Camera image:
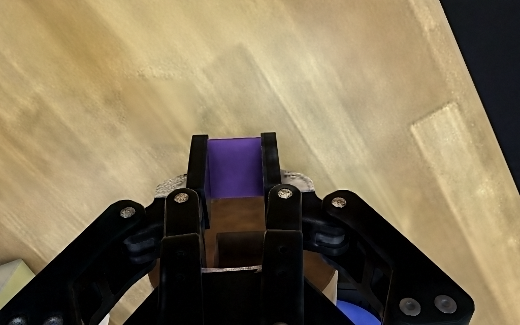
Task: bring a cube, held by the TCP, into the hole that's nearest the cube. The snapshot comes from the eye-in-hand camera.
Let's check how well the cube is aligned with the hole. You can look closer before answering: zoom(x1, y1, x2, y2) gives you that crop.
zoom(110, 80, 340, 310)
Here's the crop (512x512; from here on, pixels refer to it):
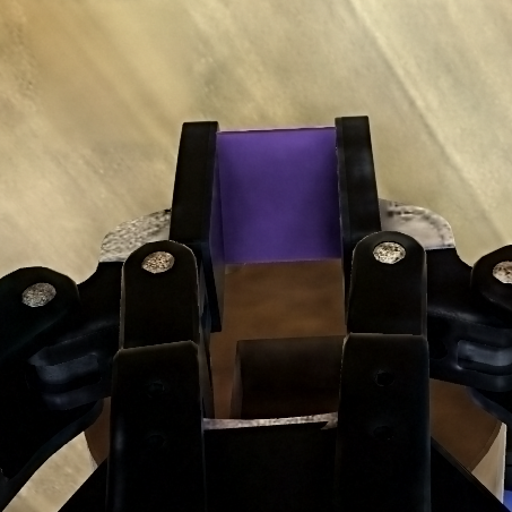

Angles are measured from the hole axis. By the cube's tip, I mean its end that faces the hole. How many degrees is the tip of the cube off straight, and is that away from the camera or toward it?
25°, toward the camera

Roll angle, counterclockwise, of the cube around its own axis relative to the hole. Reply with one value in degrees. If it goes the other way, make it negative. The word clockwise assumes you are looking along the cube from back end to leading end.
+2

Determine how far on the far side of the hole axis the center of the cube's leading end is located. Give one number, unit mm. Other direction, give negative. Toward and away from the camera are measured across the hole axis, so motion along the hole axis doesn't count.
0

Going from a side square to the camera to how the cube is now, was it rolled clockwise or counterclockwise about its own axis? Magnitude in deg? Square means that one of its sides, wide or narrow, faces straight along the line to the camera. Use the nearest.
clockwise, 1 degree
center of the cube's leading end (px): (284, 253)
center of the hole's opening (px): (295, 375)
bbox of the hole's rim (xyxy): [228, 334, 360, 421]
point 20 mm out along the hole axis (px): (289, 301)
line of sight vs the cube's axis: 82 degrees
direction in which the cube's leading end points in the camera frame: [0.04, 1.00, 0.07]
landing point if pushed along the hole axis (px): (294, 376)
